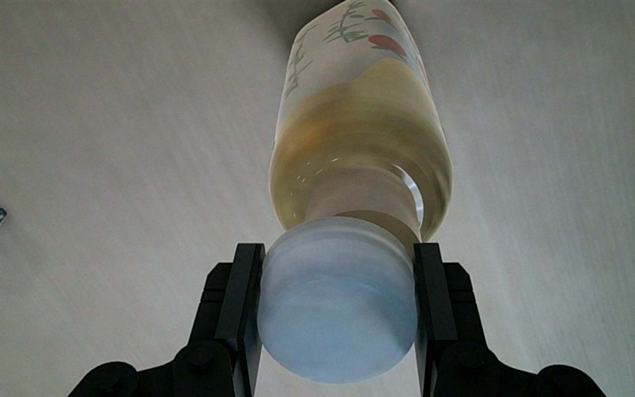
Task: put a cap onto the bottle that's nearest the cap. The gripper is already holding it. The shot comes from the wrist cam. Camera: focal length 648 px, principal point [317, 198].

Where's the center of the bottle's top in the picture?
[361, 262]
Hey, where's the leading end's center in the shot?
[337, 277]
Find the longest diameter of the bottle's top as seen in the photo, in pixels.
124 px
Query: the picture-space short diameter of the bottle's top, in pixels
100 px
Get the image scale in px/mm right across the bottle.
3.5
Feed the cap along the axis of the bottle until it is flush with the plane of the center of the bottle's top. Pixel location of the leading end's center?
[338, 255]
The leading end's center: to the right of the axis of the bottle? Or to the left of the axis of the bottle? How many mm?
Left, 6.6 mm
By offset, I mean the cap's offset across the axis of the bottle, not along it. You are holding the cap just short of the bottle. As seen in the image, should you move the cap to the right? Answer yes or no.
Yes
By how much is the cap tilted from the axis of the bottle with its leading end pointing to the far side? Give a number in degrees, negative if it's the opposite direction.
-2.8
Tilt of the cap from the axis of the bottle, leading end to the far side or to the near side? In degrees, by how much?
Near side, 2.8 deg
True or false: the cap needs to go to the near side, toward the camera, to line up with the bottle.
False
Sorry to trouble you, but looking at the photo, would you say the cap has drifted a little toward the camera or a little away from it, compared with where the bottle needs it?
toward
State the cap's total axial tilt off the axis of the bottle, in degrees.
2.9 deg
